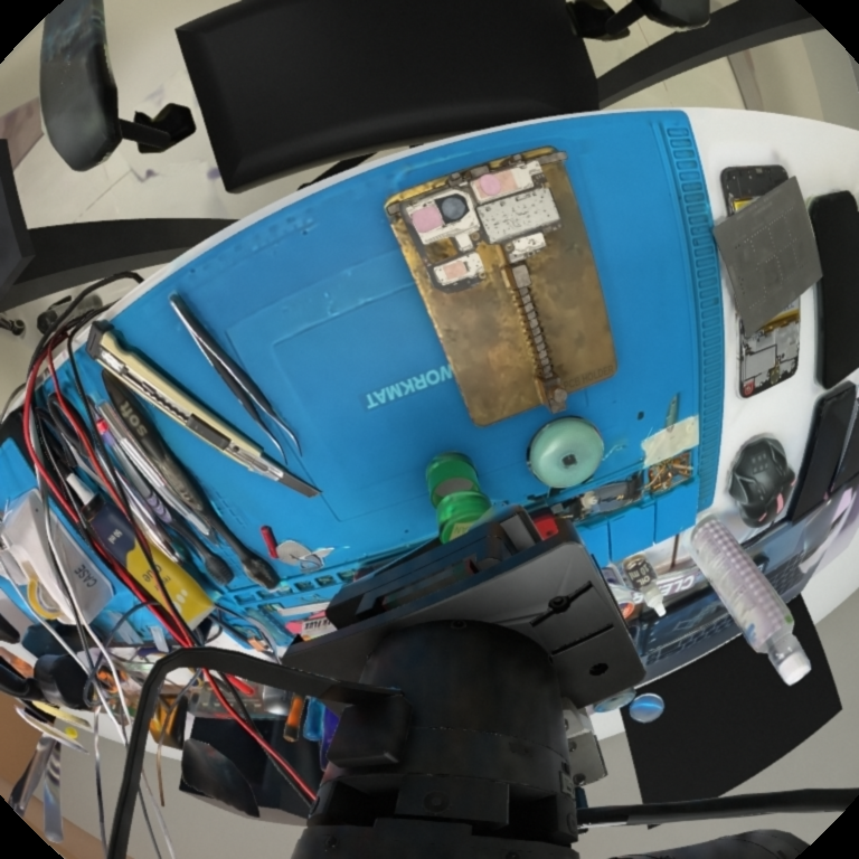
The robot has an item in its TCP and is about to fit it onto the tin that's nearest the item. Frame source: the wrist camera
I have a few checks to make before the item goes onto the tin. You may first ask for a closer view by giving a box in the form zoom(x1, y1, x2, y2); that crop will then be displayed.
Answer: zoom(400, 450, 520, 570)
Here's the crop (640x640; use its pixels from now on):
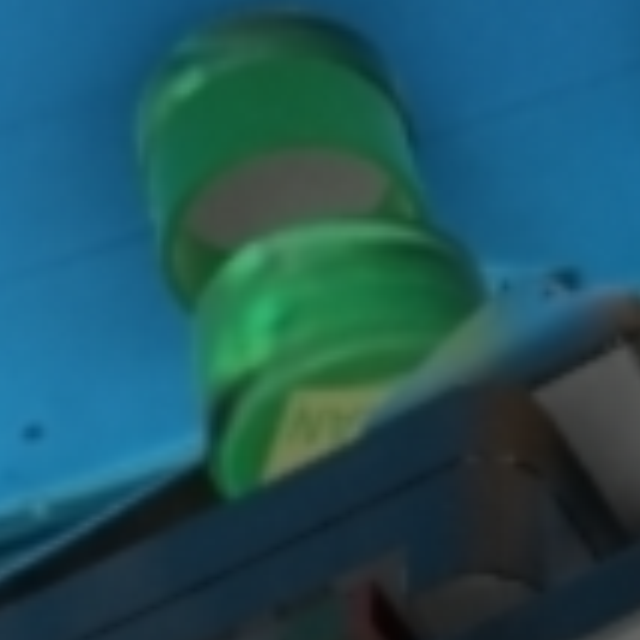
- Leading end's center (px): (341, 326)
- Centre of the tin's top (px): (296, 247)
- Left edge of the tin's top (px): (162, 275)
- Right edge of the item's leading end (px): (491, 292)
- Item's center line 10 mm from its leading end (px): (358, 399)
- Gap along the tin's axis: 3.2 mm
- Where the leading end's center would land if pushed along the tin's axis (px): (337, 305)
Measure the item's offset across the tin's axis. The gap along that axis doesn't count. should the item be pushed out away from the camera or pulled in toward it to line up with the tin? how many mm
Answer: pulled in toward the camera, 8.5 mm
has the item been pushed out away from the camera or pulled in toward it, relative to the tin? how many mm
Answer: pushed out away from the camera, 8.5 mm
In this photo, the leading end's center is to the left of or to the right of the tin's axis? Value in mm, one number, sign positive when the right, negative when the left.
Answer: 2.6
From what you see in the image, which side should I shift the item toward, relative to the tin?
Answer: The left
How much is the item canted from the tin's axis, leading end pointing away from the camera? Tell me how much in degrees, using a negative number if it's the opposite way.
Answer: -4.2
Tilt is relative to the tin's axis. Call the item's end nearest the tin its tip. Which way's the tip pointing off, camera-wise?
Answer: Toward the camera.
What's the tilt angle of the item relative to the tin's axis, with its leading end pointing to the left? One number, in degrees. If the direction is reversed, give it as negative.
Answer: 0.1
